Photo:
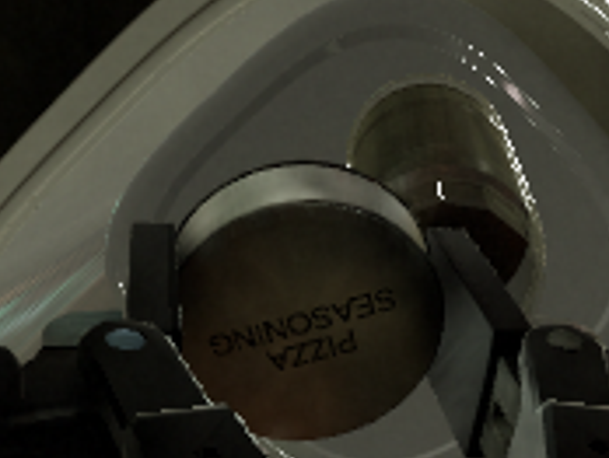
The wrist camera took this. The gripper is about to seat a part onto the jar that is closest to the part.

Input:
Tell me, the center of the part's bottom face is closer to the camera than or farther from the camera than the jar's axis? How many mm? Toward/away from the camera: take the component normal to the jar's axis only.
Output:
11.8 mm closer
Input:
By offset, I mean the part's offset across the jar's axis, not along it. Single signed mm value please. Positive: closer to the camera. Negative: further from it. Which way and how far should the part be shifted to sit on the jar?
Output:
-11.8
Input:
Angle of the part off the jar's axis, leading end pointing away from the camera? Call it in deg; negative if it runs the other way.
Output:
-4
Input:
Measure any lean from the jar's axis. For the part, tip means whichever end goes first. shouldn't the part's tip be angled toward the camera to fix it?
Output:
no
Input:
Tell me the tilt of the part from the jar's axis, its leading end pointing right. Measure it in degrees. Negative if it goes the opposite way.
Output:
-9
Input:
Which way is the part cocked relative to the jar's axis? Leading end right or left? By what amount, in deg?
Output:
9 deg left
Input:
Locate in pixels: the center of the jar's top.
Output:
(447, 290)
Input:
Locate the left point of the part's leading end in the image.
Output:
(162, 294)
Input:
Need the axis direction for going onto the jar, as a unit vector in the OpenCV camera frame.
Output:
[0.21, -0.36, 0.91]
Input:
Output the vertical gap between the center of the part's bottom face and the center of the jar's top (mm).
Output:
21.7
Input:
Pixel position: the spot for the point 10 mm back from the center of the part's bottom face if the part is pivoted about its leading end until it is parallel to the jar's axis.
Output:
(293, 312)
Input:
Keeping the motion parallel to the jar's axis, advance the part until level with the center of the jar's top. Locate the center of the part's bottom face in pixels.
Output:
(306, 232)
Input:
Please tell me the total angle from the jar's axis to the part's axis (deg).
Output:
10
